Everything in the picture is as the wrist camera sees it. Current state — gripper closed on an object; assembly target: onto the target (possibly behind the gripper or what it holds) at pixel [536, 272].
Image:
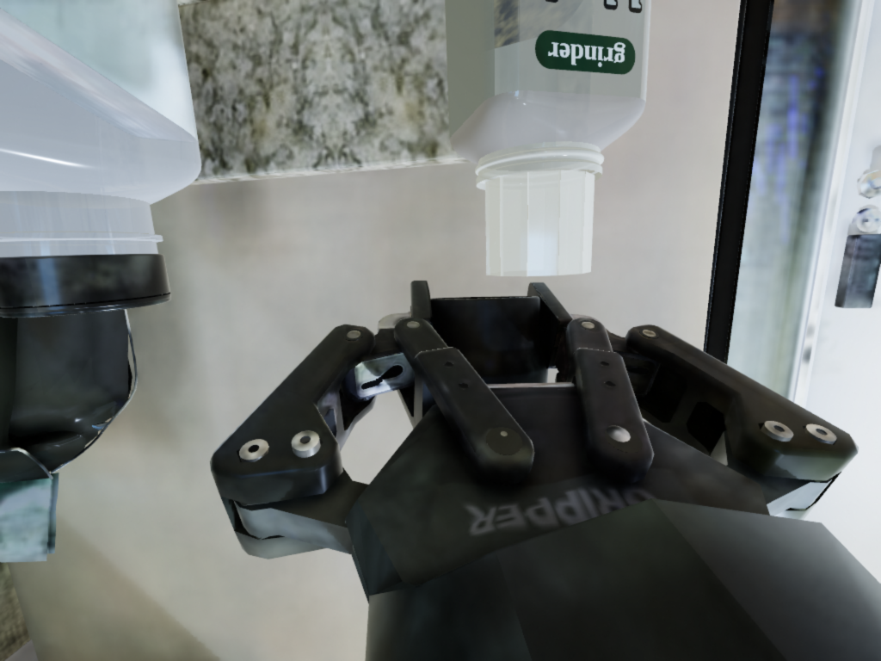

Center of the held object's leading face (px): [480, 297]
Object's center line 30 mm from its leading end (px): [482, 369]
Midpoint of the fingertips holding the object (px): [476, 299]
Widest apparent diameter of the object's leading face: 116 px
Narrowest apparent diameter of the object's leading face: 2 px
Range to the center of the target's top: 16.3 cm
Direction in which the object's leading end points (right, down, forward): [-0.03, -0.99, -0.10]
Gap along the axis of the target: 9 mm
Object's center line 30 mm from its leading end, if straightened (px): [481, 367]
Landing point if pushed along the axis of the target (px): [480, 274]
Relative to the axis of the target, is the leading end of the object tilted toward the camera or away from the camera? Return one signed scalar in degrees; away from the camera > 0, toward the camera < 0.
6
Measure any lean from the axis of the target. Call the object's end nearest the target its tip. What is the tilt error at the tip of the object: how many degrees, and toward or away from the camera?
6° away from the camera
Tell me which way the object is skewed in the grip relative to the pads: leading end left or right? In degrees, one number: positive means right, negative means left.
-1
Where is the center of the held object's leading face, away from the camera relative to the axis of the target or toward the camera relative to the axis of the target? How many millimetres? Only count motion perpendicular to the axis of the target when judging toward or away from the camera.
Can't tell exactly from this view: probably between 14 mm toward and 5 mm away. A closer look or another angle would help.
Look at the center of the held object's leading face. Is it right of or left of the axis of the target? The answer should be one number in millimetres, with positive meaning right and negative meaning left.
-22
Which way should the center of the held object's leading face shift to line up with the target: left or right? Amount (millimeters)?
Right, 22 mm
